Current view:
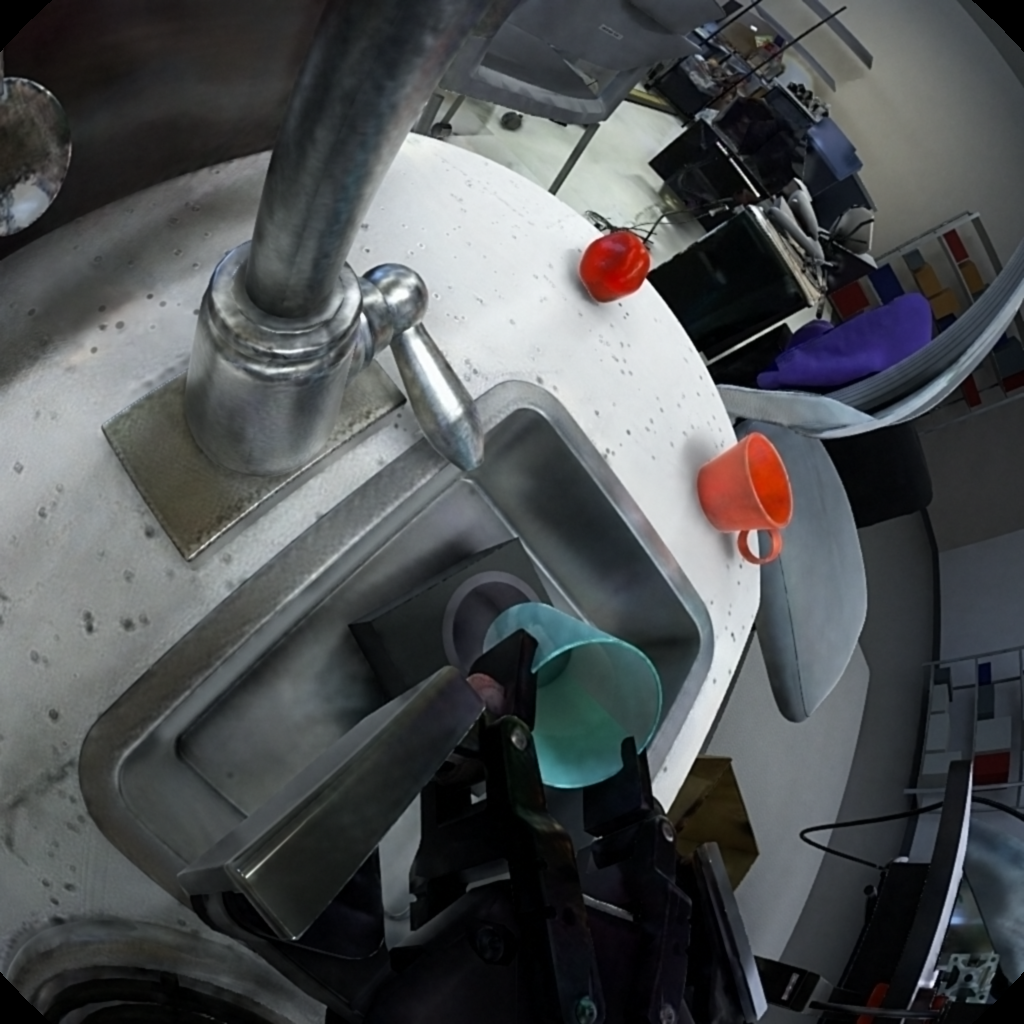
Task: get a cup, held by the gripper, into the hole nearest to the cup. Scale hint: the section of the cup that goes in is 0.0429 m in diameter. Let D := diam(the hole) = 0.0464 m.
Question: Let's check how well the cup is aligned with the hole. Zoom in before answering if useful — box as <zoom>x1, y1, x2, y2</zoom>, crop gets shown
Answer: <zoom>400, 470, 760, 830</zoom>
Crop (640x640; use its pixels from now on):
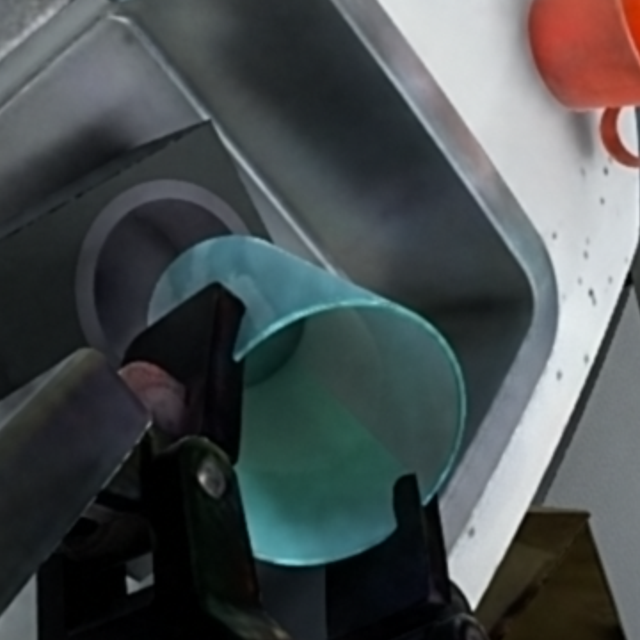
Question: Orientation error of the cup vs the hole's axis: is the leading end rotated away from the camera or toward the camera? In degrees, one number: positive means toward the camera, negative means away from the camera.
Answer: -19
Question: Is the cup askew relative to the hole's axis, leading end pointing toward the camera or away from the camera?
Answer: Away
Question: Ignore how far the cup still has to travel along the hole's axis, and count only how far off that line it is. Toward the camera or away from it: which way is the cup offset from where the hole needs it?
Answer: Away
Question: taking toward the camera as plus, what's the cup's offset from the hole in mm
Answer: -2.2 mm
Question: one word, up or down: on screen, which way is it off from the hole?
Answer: down
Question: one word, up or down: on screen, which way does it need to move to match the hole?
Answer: up
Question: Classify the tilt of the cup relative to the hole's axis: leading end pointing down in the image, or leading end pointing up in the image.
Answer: Up
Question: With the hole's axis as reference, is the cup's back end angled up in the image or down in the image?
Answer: Down
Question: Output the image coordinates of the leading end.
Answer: [229, 315]
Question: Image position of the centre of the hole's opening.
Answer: [177, 290]
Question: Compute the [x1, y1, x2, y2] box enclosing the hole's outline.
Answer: [93, 198, 252, 383]
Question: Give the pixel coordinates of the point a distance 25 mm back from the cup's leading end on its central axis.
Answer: [262, 353]
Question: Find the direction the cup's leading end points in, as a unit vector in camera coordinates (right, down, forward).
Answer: [-0.24, -0.04, 0.97]
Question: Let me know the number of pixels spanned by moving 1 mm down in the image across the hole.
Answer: 4.0
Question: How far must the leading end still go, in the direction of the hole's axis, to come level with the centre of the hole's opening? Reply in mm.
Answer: 18.8 mm
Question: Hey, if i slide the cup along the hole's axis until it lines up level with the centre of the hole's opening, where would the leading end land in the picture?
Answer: [185, 316]
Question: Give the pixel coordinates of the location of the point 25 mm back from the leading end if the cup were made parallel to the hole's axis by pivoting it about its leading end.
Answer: [298, 312]
